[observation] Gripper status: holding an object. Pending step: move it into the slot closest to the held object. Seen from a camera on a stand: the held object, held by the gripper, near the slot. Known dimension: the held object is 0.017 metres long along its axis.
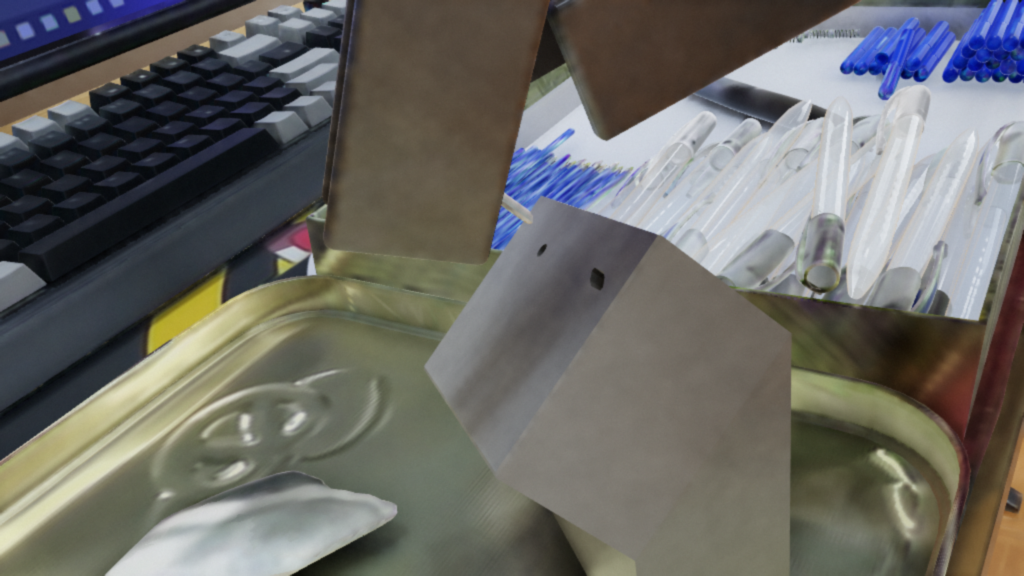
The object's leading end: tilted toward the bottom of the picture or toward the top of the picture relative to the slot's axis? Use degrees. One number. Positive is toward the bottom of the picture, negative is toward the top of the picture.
0
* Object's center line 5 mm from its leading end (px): (507, 202)
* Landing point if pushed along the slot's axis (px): (603, 271)
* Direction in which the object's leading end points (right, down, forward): [0.78, 0.53, 0.32]
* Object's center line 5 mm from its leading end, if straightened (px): (507, 202)
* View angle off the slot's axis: 67 degrees
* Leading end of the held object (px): (530, 219)
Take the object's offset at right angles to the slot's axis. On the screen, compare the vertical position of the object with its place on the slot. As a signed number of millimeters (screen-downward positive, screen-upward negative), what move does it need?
+1.7 mm
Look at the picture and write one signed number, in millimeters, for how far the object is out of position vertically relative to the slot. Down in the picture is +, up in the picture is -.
-1.7 mm
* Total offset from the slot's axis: 1.7 mm
